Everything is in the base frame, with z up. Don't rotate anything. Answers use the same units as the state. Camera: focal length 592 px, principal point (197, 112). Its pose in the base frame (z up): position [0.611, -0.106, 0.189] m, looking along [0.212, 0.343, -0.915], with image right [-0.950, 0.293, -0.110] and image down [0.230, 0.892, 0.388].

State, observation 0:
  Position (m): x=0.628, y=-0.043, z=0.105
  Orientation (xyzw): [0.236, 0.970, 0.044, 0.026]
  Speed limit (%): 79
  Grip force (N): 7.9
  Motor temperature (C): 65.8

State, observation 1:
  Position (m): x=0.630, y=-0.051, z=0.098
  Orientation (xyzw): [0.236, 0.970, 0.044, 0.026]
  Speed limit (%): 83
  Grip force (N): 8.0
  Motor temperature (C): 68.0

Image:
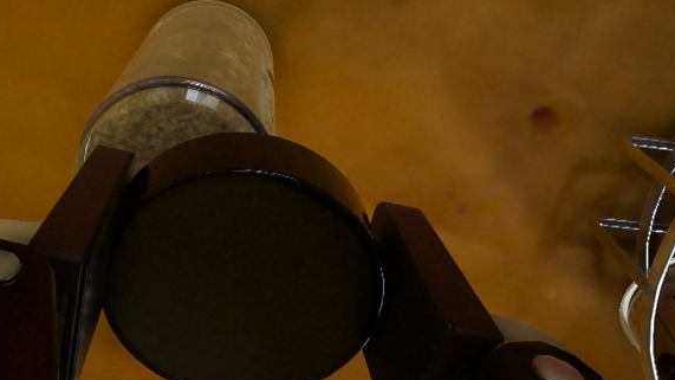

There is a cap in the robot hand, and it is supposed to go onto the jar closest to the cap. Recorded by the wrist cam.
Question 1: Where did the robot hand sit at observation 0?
x=0.628, y=-0.043, z=0.105

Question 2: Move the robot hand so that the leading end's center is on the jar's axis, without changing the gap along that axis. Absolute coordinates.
x=0.644, y=-0.055, z=0.098

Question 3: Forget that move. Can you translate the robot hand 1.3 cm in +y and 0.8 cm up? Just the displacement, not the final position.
x=0.000, y=0.013, z=0.008
